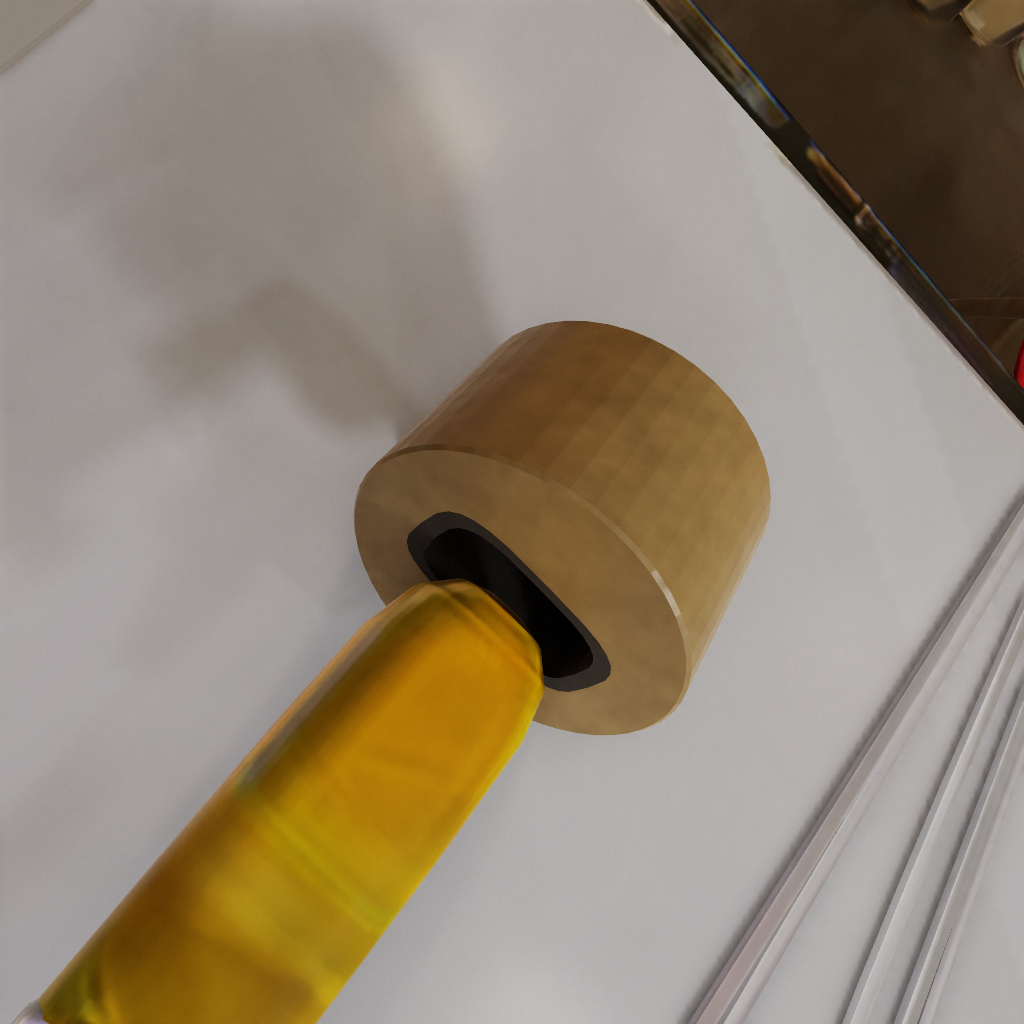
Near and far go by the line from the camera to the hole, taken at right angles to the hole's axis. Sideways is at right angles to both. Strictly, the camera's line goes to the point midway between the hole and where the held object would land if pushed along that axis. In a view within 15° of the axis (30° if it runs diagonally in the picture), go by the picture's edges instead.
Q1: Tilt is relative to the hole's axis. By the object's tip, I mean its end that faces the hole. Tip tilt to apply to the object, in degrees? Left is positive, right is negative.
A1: +2°

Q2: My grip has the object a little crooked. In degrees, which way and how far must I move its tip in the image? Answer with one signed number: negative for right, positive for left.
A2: 2°

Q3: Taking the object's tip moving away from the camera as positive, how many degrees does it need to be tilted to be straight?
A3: 11°

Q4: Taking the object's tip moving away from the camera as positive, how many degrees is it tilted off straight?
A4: -11°
